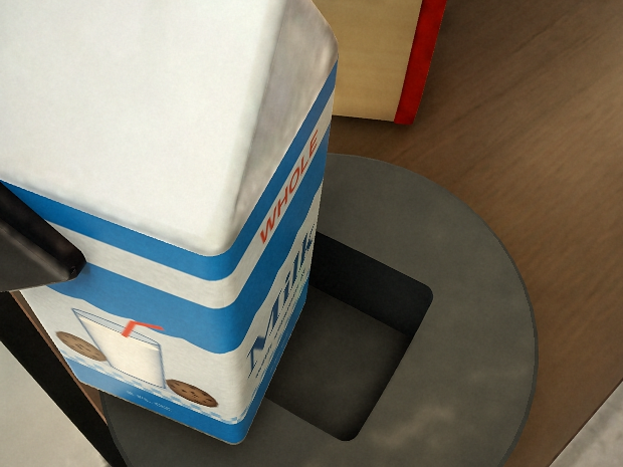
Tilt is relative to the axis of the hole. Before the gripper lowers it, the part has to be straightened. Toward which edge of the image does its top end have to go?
Left
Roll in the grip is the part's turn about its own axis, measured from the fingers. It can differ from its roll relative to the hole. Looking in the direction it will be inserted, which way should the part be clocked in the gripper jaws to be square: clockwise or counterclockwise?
Counterclockwise
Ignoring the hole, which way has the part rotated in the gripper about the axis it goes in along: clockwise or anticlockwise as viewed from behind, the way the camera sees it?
clockwise
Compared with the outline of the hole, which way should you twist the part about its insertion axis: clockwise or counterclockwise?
Twist it clockwise.
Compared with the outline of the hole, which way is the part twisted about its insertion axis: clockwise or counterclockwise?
It's twisted counterclockwise.
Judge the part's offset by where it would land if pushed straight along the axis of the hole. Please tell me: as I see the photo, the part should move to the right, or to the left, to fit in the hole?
To the right
